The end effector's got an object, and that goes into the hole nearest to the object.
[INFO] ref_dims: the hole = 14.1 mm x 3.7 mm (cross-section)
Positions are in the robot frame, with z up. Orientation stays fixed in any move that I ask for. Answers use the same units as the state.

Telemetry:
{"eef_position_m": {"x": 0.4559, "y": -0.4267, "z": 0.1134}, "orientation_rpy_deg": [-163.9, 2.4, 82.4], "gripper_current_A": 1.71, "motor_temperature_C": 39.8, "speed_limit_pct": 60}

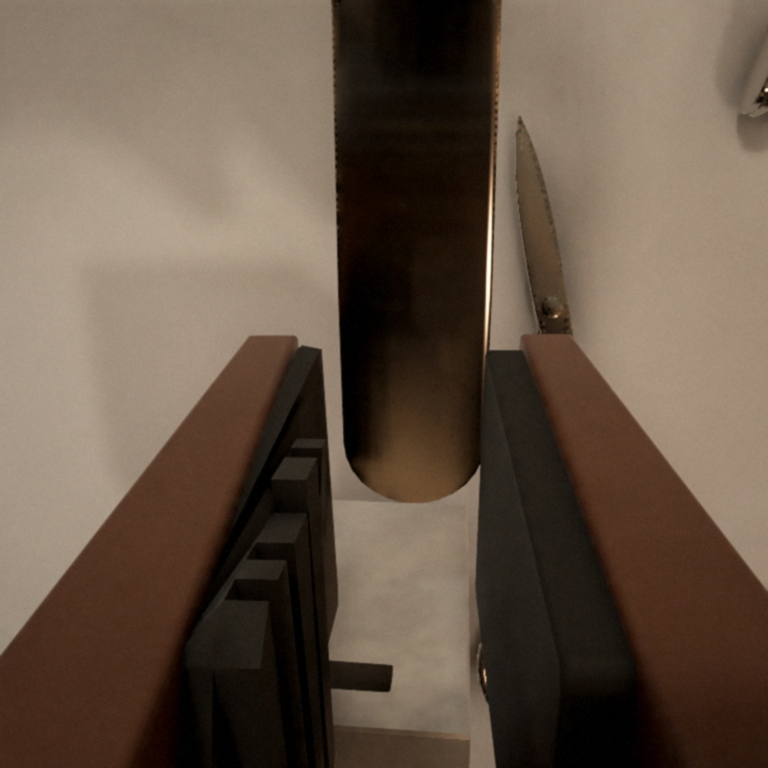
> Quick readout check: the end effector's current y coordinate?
-0.4267

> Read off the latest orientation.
[-163.9, 2.4, 82.4]
